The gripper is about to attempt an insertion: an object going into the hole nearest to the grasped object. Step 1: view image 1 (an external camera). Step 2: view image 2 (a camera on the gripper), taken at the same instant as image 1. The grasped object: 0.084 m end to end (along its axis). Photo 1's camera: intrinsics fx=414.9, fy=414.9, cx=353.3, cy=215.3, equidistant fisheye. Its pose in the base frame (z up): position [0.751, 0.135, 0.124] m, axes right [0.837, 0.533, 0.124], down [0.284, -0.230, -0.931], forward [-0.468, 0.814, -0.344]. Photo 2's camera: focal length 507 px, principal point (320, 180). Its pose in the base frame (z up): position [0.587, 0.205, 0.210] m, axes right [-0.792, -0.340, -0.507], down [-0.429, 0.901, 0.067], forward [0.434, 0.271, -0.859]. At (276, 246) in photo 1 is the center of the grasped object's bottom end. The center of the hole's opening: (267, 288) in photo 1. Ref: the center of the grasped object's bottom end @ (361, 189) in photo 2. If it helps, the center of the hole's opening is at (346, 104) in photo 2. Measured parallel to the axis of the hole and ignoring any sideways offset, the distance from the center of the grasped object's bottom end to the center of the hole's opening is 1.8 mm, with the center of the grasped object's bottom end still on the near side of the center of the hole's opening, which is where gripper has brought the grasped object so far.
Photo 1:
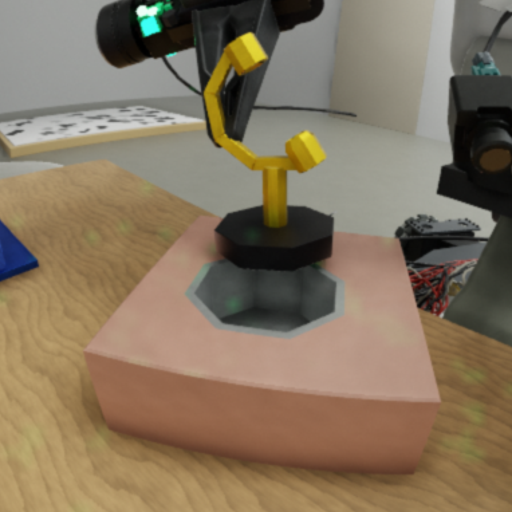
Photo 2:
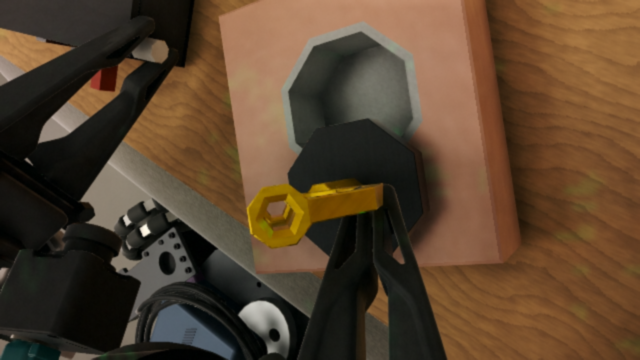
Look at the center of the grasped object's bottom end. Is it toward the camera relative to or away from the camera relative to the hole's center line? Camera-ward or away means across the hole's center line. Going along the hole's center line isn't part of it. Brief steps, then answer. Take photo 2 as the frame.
Photo 2: leading end at (361, 189), hole at (346, 104)
Photo 1: leading end at (276, 246), hole at (267, 288)
Let g be the gap along the axis, d the offset away from photo 2's camera, and s the offset downward in photo 2
s ≈ 30.0 mm
In photo 2 it looks -9.3 mm out along the axis: 0.47 g + 0.87 d - 0.16 s = -9.3
In photo 1 it looks 17.3 mm out along the axis: 0.86 g - 0.15 d + 0.49 s = 17.3
Solving: g = 1.9 mm, d = -6.2 mm
=> toward
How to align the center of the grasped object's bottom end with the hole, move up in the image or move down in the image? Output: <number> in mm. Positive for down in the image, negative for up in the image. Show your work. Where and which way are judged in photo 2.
Leading end at (361, 189), hole at (346, 104)
Gap along the axis ≈ 1.8 mm
Pushed straight in, it lands at (364, 189)
Its miss has a component of 85.1 px down in the image
Scale that way ≈ 2.84 px/mm
Offset = 85.1 / 2.84 = 30.0 mm
=> -30.0
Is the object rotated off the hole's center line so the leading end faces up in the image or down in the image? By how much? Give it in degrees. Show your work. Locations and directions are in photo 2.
Leading end at (361, 189)
50 mm back along its center line: (292, 206)
If it were straight, that would be at (279, 205)
The difference has a component of 0.1 px down in the image
At about 3.8 px/mm, that's 0.1 / 3.8 = 0.0 mm
Its back end leans asin(0.0 / 50) = 0° that way
=> 0°
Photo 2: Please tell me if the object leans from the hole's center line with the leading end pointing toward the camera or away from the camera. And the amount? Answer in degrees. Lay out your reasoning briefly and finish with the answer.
If it were straight, the object would be seen about 26° from end-on
It's seen about 22° from end-on
Its back end leans 26 - 22 = 4° toward the camera, so its leading end points away from the camera
=> away, 4°
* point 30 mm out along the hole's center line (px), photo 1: (271, 206)
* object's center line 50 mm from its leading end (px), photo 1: (274, 122)
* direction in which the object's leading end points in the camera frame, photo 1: [-0.04, 0.94, 0.34]
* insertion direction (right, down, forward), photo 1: [-0.12, 0.93, 0.34]
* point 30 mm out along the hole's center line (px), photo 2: (300, 98)
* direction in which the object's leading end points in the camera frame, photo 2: [0.43, -0.07, 0.90]
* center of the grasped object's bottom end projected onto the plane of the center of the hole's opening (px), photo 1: (276, 250)
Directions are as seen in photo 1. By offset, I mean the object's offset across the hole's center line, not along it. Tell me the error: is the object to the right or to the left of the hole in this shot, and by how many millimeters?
To the right, 2.5 millimeters
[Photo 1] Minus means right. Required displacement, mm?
2.5 mm
